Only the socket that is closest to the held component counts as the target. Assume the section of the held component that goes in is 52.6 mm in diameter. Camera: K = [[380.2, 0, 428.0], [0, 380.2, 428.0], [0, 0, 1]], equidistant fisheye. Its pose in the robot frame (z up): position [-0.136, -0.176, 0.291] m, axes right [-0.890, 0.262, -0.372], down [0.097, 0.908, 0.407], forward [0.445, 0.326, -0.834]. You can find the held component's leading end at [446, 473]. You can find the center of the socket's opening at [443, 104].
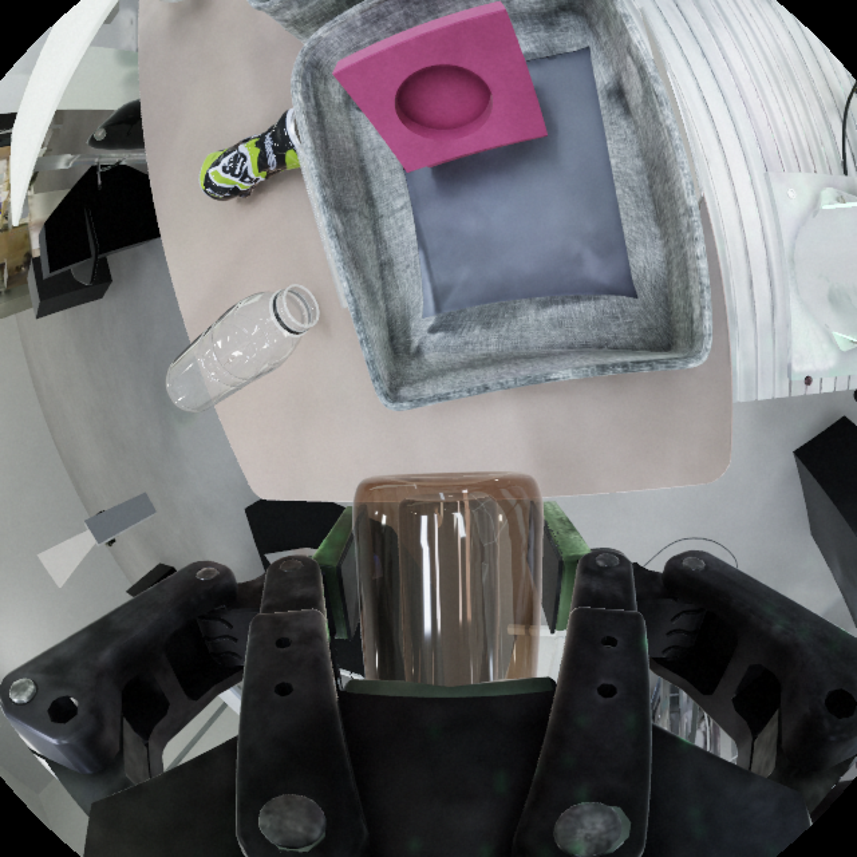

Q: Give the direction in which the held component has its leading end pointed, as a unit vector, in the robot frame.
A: [-0.03, -0.88, -0.47]
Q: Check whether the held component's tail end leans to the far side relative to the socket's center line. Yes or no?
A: Yes
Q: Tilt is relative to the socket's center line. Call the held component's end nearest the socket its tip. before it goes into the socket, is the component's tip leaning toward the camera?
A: yes
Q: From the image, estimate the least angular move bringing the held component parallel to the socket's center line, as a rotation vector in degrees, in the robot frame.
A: [7, -1, 1]
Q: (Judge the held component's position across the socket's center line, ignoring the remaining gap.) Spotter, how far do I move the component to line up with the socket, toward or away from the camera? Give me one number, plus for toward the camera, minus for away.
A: -10.8 mm
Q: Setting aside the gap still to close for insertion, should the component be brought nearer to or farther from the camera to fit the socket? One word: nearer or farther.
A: farther
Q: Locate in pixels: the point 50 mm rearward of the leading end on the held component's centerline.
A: [450, 640]
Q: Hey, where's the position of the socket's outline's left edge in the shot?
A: [394, 107]
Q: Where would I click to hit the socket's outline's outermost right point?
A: [492, 104]
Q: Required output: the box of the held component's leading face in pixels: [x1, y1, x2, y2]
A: [361, 470, 533, 477]
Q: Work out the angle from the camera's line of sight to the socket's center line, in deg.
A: 29 degrees
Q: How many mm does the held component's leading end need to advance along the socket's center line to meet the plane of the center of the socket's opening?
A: 197.7 mm
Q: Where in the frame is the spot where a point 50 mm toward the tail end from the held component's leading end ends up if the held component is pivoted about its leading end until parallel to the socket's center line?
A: [446, 648]
